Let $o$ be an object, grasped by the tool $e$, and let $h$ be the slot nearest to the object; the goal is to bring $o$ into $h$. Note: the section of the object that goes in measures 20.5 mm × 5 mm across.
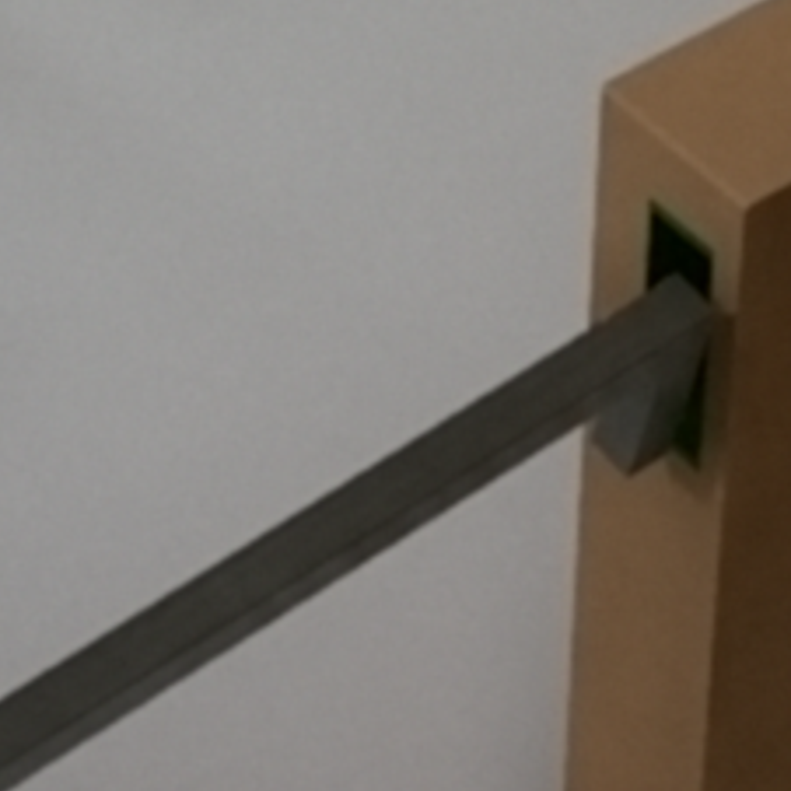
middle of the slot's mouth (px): (674,336)
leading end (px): (674,363)
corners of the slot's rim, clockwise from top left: (651,208), (711,259), (697,461), (639,410)
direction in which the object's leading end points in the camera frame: [0.75, -0.45, 0.49]
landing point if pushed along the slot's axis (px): (689,355)
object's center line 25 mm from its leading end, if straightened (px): (436,493)
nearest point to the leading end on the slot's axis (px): (660,344)

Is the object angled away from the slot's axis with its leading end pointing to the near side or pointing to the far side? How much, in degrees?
1.3 degrees to the far side

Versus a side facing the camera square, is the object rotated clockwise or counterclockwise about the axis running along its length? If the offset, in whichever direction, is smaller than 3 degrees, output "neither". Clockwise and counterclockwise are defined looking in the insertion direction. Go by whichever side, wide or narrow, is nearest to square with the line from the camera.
counterclockwise

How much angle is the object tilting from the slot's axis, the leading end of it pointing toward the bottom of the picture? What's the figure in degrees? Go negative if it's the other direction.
-3.2

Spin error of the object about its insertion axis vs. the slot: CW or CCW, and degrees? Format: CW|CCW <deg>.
CW 13.1

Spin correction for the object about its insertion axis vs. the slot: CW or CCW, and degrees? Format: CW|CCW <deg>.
CCW 13.1

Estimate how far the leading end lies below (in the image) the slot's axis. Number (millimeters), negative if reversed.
+2

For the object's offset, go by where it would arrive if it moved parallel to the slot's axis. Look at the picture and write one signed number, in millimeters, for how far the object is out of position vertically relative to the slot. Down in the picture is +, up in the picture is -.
+2 mm
